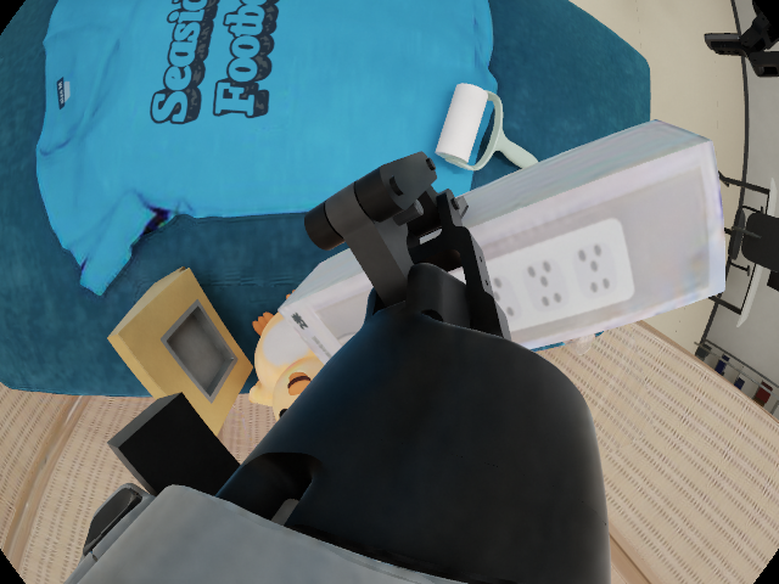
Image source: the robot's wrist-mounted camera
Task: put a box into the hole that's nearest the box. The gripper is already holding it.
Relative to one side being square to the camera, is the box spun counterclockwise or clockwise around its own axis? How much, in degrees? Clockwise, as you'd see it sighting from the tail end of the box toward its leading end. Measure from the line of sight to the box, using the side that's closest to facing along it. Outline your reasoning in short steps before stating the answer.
Across its leading end, its midline runs from [299, 284] to [356, 356]
Square to the camera, that would run from [314, 276] to [344, 368]
So it's rolled about 28° counterclockwise
So: counterclockwise, 28 degrees

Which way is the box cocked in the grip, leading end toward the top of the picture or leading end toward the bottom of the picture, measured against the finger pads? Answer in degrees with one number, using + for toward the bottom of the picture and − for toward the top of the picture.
-1

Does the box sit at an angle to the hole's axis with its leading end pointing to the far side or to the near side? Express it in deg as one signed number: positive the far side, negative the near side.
20

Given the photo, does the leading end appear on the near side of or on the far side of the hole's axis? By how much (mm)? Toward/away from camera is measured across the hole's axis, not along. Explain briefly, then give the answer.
Leading end at [328, 322], hole at [202, 350]
Gap along the axis ≈ 169.3 mm
Pushed straight in, it lands at [193, 353]
Its miss has a component of 9.4 px to the near side
Scale that way ≈ 0.66 px/mm
Offset = 9.4 / 0.66 = 14.2 mm
So: near side, 14.2 mm

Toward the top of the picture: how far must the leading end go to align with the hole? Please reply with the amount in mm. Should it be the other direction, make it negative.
0.3

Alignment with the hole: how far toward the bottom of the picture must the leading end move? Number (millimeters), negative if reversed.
-0.3

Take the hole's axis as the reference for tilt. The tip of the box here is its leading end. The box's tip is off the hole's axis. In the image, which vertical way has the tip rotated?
Down

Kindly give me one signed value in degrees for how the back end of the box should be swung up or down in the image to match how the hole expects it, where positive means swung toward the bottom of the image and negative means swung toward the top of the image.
+3°
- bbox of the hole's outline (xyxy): [166, 305, 234, 397]
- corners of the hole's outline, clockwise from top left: [198, 305], [234, 358], [210, 397], [166, 341]
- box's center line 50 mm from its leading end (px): [376, 307]
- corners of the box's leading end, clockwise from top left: [319, 263], [370, 331], [340, 384], [276, 310]
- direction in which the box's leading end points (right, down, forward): [-0.78, 0.27, 0.56]
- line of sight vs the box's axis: 44 degrees
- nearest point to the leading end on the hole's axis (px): [335, 320]
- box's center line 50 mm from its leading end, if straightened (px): [387, 308]
